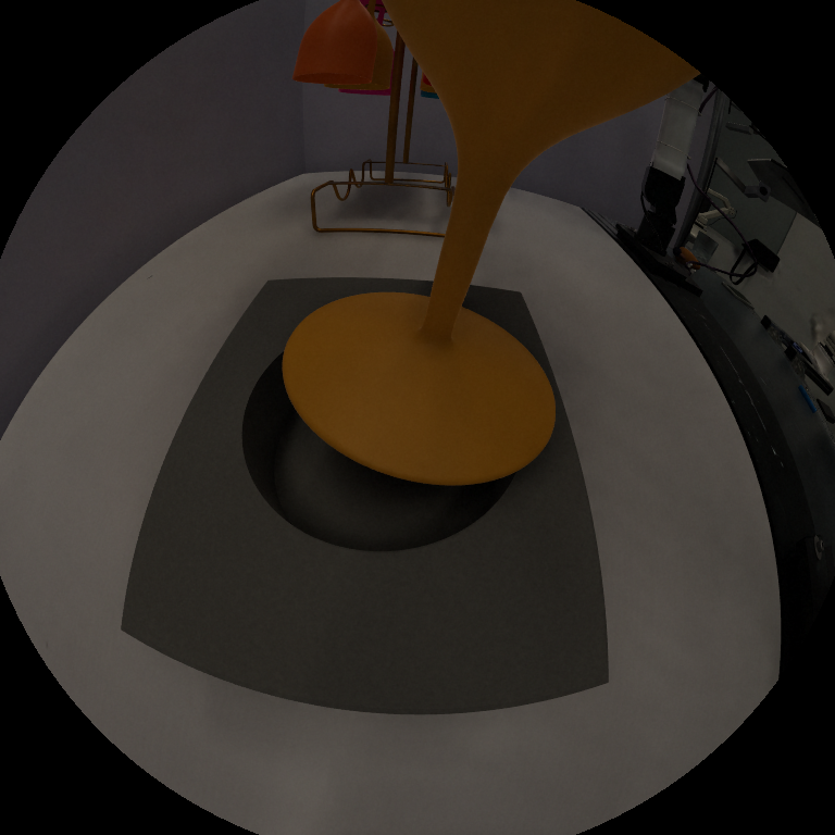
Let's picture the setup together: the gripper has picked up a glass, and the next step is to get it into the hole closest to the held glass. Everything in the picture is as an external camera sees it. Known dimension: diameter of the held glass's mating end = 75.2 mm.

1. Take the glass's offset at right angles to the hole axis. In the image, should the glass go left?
Yes
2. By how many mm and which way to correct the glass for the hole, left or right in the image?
11.7 mm left
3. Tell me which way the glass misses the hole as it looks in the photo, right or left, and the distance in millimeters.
Right, 11.7 millimeters
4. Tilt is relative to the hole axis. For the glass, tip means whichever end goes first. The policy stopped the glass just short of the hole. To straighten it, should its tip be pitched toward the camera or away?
Its tip should be pitched away from the camera.
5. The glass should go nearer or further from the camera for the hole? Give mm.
Nearer, 7.8 mm.
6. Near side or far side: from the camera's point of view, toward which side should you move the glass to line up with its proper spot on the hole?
Near side
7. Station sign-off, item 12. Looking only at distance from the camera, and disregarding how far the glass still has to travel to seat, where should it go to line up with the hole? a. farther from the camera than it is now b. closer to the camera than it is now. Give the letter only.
b
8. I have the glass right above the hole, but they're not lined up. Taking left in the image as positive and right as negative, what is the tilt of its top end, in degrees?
-8°
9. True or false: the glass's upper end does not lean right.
false
